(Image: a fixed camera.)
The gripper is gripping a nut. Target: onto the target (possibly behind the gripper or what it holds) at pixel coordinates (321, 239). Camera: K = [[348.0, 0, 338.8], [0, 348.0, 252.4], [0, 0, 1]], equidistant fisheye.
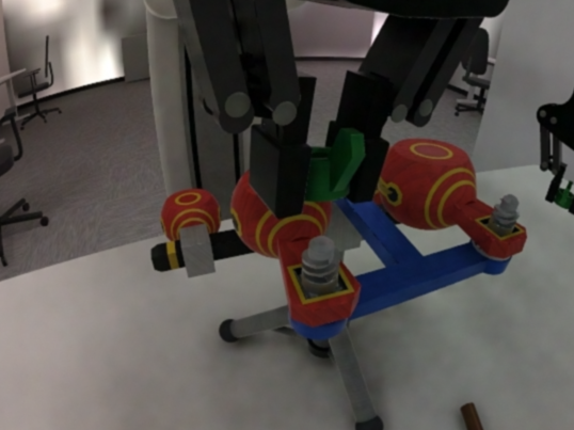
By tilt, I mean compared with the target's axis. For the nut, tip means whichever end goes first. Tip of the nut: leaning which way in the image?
Right
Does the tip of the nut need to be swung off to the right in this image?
No.
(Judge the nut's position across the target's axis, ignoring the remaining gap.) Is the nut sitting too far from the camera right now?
Yes
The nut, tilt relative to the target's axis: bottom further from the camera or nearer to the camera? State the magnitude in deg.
Nearer, 11°
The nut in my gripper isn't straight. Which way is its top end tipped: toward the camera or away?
Away from the camera.
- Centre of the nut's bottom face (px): x=315, y=192
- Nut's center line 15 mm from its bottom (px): x=316, y=137
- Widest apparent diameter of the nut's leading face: 66 px
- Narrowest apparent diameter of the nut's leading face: 20 px
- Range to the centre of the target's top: 9.5 cm
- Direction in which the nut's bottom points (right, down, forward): [-0.04, 0.88, 0.47]
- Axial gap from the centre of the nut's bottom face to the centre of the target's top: 10.7 mm
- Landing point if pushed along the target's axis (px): x=314, y=224
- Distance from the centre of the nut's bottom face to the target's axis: 7.5 mm
